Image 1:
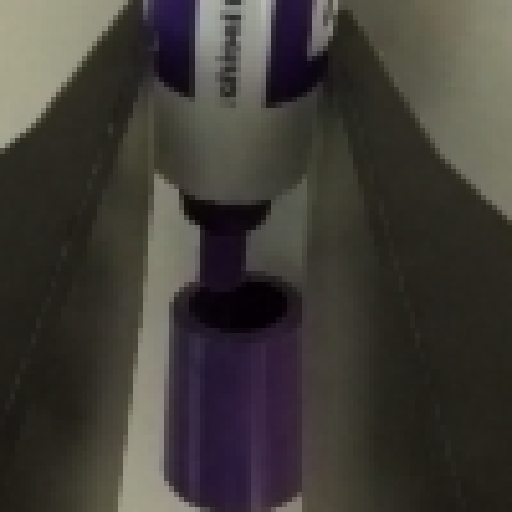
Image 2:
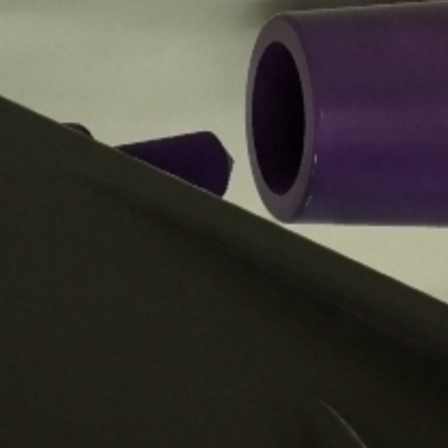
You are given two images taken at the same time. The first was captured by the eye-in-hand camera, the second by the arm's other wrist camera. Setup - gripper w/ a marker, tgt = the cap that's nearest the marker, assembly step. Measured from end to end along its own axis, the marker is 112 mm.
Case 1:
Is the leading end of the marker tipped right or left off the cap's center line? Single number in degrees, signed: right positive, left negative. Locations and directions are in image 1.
-3

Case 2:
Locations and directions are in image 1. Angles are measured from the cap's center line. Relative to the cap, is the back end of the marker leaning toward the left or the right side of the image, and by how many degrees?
Toward the right side, 3 degrees

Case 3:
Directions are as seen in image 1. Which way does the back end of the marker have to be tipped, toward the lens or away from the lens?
Away from the lens

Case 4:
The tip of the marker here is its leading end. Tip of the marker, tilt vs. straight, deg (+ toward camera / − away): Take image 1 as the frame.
-14°

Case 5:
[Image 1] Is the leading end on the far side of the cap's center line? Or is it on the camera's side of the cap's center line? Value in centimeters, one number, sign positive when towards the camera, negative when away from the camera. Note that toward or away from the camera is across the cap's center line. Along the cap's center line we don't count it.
0.21

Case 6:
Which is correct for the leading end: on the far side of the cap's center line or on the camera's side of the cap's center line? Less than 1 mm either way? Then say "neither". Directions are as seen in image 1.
camera's side
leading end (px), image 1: (219, 288)
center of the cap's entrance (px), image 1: (238, 304)
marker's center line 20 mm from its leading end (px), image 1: (230, 142)
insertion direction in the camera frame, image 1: [-0.01, 0.87, 0.50]
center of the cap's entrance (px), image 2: (277, 118)
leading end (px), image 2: (234, 160)
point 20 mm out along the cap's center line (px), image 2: (0, 125)
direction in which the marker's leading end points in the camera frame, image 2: [0.84, -0.14, 0.52]
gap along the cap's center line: 0.34 cm
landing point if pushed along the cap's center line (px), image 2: (279, 159)
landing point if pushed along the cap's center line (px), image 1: (220, 314)

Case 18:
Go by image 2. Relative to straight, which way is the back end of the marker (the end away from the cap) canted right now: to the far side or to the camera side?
Camera side

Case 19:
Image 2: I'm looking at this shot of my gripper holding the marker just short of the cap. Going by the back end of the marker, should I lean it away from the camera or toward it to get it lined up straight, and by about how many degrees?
Away from the camera, 13°
